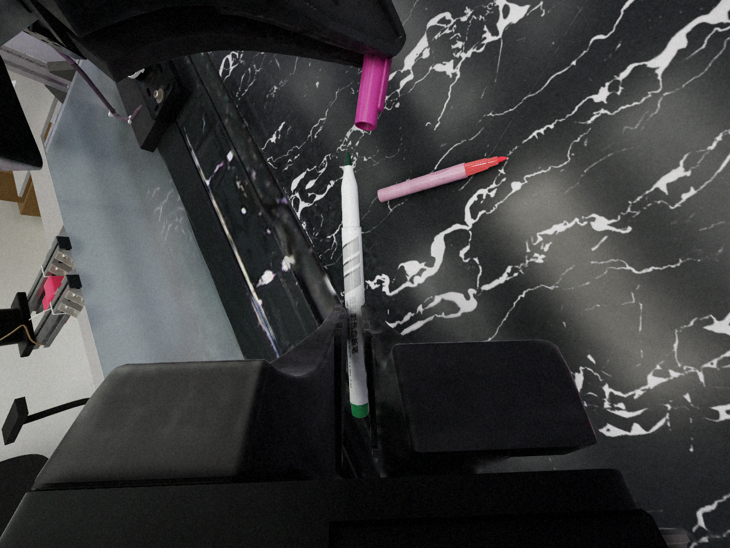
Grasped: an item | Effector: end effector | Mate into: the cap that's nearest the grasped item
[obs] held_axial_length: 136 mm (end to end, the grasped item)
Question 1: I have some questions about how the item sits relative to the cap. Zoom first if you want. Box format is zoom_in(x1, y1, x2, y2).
zoom_in(290, 80, 420, 210)
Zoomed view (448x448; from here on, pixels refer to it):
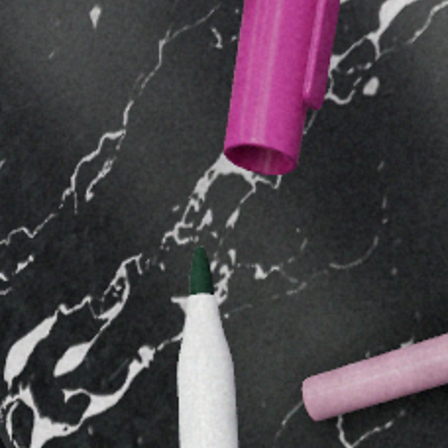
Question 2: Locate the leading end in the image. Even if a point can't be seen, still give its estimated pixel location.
[199, 246]
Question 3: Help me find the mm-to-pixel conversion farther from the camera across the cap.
2.7
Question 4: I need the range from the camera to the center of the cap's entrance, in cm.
16.1 cm
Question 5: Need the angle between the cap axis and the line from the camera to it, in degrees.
70
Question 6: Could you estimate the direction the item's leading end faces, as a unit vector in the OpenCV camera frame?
[-0.04, -0.99, -0.13]
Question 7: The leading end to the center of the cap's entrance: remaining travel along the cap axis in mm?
15 mm
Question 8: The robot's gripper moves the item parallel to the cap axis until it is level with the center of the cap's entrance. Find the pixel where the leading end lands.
[216, 135]
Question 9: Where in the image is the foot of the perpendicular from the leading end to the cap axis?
[243, 265]
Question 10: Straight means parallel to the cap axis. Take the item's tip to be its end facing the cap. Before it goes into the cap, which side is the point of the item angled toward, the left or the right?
It's angled toward the left.
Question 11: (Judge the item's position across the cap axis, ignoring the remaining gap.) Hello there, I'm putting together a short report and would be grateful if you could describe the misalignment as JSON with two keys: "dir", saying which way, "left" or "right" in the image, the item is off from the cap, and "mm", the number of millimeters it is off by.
{"dir": "left", "mm": 7}
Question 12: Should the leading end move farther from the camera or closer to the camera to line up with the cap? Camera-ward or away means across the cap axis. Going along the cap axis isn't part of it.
farther
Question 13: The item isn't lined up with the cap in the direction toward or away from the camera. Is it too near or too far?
Too near
